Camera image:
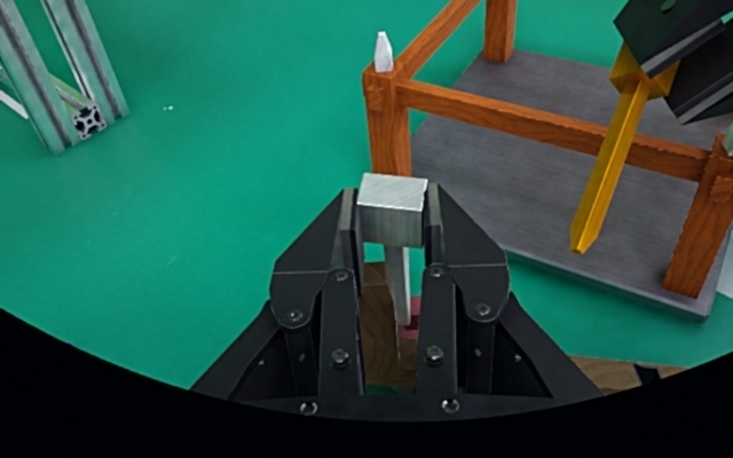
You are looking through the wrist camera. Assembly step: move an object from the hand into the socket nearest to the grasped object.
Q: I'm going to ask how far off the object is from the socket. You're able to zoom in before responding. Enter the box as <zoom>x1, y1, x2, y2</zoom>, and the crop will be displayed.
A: <zoom>340, 240, 460, 360</zoom>
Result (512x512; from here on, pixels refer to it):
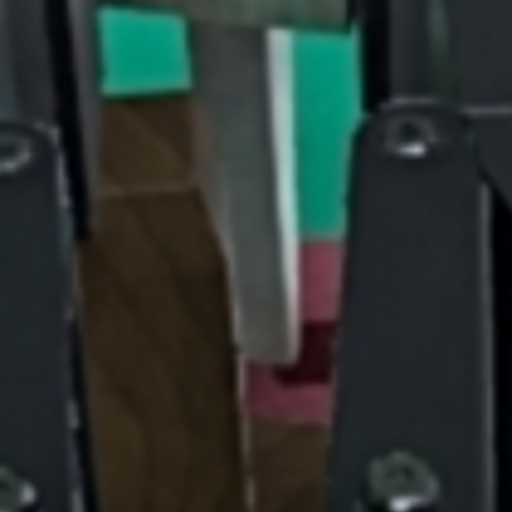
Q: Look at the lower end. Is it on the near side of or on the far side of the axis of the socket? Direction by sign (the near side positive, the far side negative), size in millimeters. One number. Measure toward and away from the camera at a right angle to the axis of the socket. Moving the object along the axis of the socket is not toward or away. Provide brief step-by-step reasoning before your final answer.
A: Lower end at [261, 350], socket at [321, 352]
Gap along the axis ≈ 7.9 mm
Pushed straight in, it lands at [265, 399]
Its miss has a component of 43.7 px to the near side
Scale that way ≈ 8.4 px/mm
Offset = 43.7 / 8.4 = 5.2 mm
Answer: 5.2
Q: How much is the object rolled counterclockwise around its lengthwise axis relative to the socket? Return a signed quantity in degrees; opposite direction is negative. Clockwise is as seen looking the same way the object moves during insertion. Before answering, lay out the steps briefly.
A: Across its lower end, its midline runs from [225, 345] to [297, 355]
Matched to the socket, that would run from [224, 352] to [297, 348]
So it's rolled about 12° clockwise
Answer: -12
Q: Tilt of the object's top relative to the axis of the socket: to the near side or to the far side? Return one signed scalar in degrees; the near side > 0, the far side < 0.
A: 10
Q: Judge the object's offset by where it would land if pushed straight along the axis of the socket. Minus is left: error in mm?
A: -5.8 mm
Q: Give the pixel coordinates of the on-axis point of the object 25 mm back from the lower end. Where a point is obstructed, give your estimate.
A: [251, 220]
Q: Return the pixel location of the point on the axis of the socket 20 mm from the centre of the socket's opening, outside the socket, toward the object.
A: [314, 223]
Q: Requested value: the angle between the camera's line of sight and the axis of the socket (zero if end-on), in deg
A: 36
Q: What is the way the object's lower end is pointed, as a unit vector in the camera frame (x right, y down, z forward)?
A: [0.08, 0.57, 0.81]
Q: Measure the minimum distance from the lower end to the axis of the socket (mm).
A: 7.8
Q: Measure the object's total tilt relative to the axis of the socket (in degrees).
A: 10
